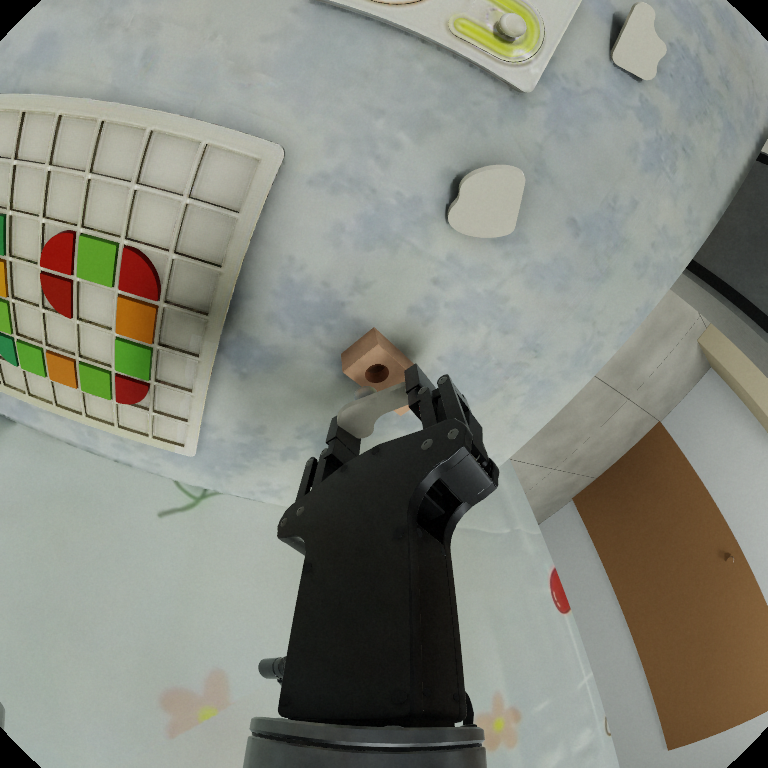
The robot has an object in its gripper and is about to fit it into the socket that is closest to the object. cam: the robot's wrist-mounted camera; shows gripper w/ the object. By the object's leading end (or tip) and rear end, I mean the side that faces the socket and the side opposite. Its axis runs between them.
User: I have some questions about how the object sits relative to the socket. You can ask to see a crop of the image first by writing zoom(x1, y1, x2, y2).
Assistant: zoom(310, 330, 410, 430)
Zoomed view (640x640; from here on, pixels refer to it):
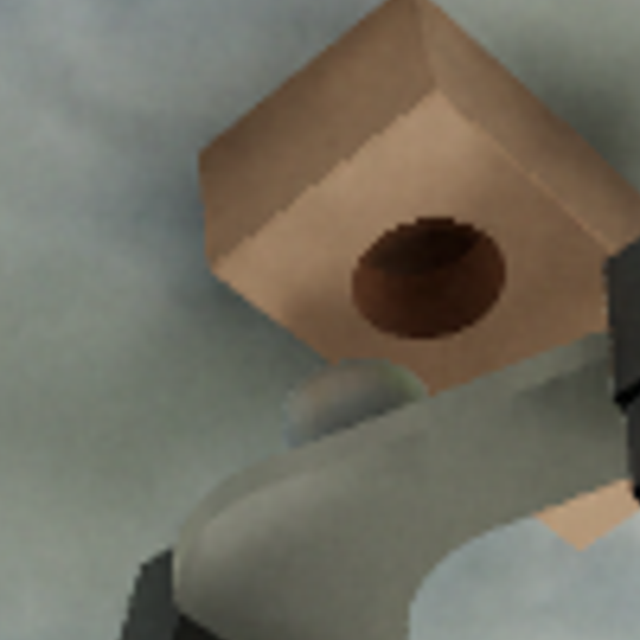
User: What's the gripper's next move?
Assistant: Move the object 8.3 mm to the right and 3.3 mm further from the camera. Then guide it straight in.
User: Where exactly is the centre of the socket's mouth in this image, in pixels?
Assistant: [428, 280]
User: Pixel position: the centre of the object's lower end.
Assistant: [352, 393]
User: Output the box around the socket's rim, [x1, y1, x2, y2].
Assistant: [350, 218, 506, 339]
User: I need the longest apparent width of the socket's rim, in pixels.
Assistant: 157
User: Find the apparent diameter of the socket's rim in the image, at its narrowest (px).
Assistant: 119
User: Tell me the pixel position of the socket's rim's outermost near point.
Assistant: [418, 219]
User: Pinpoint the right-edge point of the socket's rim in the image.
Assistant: [506, 265]
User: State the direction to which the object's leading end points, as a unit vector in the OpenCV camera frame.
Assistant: [-0.16, -0.66, 0.73]
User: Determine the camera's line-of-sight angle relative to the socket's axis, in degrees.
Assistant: 40
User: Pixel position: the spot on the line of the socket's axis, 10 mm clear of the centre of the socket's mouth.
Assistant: [444, 353]
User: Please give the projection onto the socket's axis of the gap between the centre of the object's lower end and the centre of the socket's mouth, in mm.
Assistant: 16.3
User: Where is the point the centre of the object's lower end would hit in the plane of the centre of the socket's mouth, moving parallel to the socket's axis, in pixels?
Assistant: [331, 269]
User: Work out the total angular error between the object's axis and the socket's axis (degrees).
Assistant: 1
